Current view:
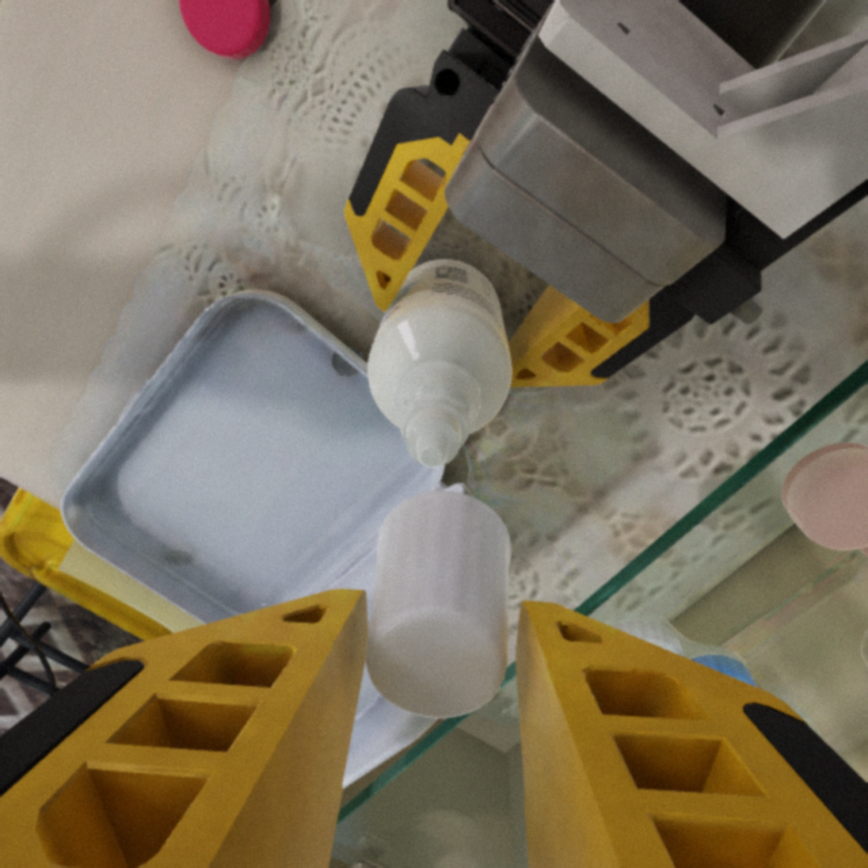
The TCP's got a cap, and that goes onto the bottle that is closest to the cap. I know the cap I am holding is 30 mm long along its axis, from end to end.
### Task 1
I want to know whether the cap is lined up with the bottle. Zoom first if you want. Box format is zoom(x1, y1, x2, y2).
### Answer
zoom(260, 390, 610, 740)
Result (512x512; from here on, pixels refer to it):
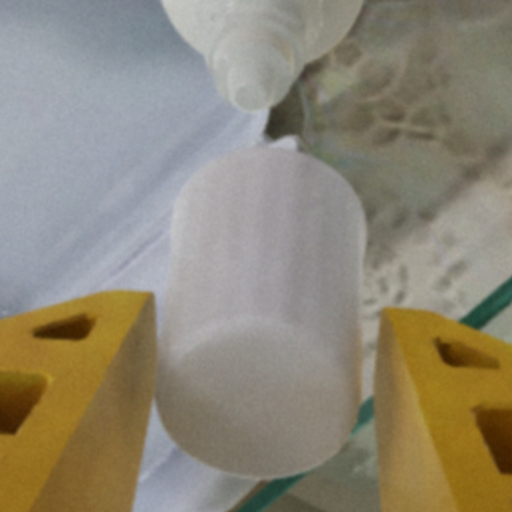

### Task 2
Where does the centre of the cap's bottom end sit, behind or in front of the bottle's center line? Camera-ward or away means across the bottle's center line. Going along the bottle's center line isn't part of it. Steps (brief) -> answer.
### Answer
Leading end at (268, 230), bottle at (250, 97)
Gap along the axis ≈ 30.1 mm
Pushed straight on, it lands at (275, 111)
Its miss has a component of 11.4 px away from the viewer
Scale that way ≈ 5.48 px/mm
Offset = 11.4 / 5.48 = 2.1 mm
Final answer: Behind

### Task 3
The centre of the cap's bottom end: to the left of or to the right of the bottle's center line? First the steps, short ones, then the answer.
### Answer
Leading end at (268, 230), bottle at (250, 97)
Gap along the axis ≈ 30.1 mm
Pushed straight on, it lands at (275, 111)
Its miss has a component of 26.1 px to the right
Scale that way ≈ 6.32 px/mm
Offset = 26.1 / 6.32 = 4.1 mm
Final answer: Right

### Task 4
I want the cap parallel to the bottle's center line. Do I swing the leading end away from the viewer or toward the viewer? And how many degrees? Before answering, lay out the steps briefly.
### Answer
If it were straight, the cap would be seen about 38° from end-on
It's seen about 34° from end-on
Its tail end leans 38 - 34 = 4° toward the viewer, so its leading end points away from the viewer
Final answer: 4° toward
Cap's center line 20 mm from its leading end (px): (261, 335)
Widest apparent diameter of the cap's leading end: 194 px
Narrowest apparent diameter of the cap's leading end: 163 px
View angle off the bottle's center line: 30°
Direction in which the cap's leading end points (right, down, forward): [0.06, -0.39, 0.92]
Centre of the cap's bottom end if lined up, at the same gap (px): (237, 214)
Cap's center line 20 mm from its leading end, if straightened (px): (261, 347)
